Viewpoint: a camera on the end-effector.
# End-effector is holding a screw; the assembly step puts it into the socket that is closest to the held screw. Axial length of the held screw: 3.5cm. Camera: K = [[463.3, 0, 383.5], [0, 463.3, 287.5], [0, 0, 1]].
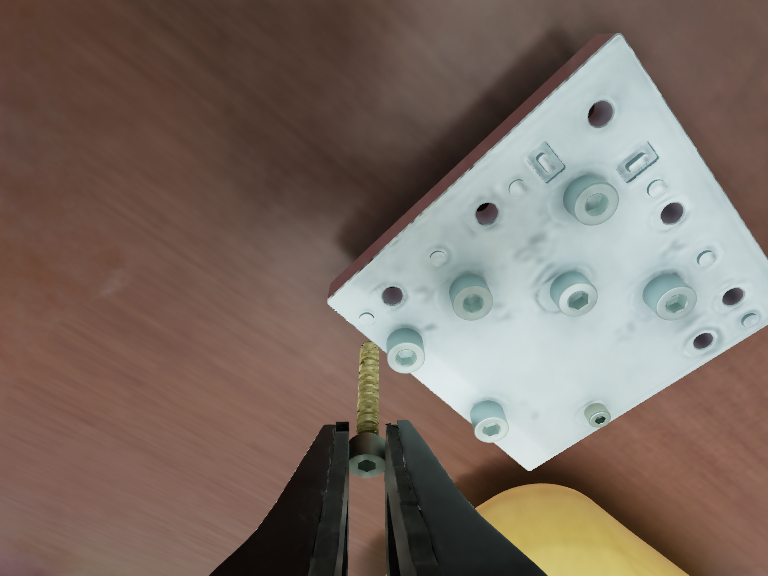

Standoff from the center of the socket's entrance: 30.5 mm
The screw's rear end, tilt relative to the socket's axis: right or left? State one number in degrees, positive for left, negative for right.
0.2
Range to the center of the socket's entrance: 14.9 cm
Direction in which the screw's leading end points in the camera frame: [-0.01, -0.58, 0.81]
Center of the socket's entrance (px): (392, 296)
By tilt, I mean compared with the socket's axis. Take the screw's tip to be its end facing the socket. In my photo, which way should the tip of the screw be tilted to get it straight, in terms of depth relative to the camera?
Away from the camera
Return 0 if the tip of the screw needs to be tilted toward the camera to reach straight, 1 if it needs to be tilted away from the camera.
1
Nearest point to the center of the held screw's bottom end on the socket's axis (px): (396, 351)
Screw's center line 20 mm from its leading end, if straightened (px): (368, 397)
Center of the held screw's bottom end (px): (369, 346)
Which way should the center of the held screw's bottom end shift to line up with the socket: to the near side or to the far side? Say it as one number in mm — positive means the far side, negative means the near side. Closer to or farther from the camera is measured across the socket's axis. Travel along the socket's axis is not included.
1.9
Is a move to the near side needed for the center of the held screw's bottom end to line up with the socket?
No
